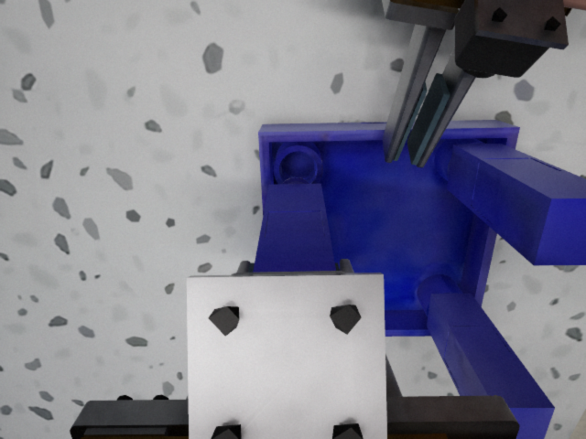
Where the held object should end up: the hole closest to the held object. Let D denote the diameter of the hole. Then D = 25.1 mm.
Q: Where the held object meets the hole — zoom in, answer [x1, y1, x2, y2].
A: [210, 120, 340, 250]
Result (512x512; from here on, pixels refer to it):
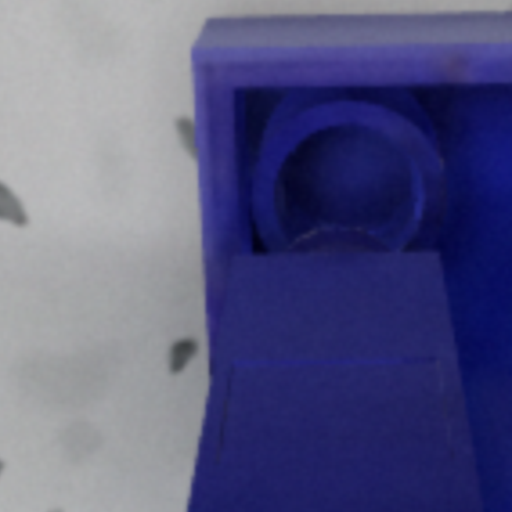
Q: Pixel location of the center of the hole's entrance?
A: [348, 198]
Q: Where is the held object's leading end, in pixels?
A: [338, 283]
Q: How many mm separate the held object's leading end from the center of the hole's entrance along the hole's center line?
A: 8 mm
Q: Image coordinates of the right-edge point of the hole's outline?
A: [425, 199]
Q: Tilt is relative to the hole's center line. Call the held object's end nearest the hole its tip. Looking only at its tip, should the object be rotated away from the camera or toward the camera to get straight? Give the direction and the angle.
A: Away from the camera, 3°
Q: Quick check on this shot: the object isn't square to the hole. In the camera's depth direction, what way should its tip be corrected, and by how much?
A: Away from the camera, 3°
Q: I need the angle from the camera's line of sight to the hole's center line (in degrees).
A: 16°
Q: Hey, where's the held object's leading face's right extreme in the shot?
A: [401, 283]
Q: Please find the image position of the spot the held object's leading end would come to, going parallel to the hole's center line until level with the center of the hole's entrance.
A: [338, 267]
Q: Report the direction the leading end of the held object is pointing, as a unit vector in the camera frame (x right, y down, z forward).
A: [0.01, -0.44, 0.90]
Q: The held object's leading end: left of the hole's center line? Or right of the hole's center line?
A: Left
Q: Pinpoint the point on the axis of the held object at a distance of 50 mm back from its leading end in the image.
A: [338, 422]
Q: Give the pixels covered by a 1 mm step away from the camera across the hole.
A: 5.8
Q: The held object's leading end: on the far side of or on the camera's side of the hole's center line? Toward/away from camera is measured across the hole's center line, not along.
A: Far side
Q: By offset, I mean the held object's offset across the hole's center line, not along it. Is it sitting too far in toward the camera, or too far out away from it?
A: Too far out away from it
